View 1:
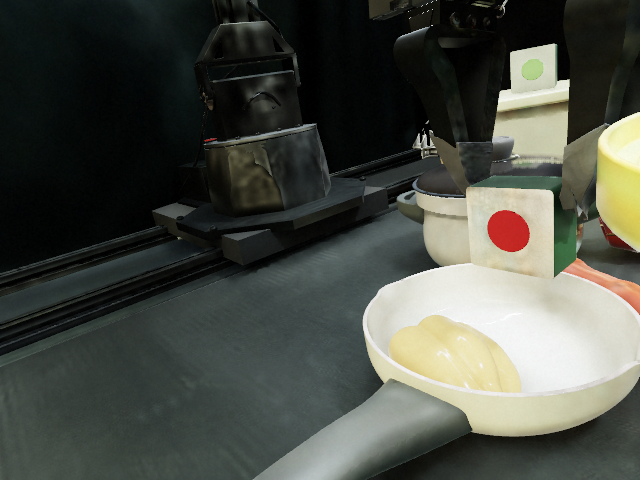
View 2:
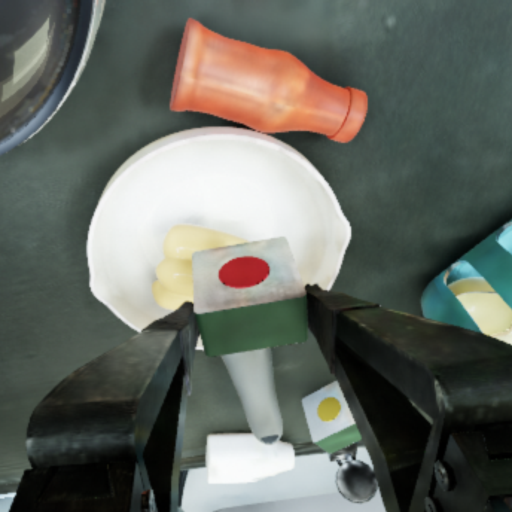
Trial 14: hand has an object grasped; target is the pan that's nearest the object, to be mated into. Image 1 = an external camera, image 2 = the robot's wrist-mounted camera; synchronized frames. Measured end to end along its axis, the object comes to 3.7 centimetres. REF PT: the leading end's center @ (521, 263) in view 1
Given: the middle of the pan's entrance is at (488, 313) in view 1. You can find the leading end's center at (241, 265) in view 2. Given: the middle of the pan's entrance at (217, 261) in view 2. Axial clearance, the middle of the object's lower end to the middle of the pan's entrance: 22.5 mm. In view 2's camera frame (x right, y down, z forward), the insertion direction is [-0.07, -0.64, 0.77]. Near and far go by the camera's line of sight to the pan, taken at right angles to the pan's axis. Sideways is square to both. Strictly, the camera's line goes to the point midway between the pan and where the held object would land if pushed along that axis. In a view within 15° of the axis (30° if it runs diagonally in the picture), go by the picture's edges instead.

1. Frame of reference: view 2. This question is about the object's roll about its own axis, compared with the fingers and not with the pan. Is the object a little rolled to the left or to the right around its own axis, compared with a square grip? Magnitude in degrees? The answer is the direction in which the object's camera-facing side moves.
Left, 4.3 deg

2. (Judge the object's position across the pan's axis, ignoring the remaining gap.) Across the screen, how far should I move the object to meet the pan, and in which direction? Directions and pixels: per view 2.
9.9 mm to the left

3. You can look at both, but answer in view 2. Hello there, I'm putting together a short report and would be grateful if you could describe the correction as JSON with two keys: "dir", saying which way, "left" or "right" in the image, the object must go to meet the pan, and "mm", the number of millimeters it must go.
{"dir": "left", "mm": 9.9}

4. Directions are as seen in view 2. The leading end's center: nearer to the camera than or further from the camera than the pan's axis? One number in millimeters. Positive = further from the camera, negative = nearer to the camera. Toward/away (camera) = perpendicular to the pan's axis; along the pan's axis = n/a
-11.9

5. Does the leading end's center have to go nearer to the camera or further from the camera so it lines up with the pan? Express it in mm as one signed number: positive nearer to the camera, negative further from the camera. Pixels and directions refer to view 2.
-11.9

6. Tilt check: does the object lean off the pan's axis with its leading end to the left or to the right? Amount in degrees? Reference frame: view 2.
Right, 0.5 deg
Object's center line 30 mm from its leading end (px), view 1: (519, 197)
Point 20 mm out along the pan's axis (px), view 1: (486, 273)
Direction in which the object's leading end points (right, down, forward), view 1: [0.17, 0.94, 0.30]
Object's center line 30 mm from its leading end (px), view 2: (251, 315)
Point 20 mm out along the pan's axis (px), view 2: (221, 288)
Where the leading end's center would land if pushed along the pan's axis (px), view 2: (235, 236)
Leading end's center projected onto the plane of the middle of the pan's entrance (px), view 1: (522, 308)
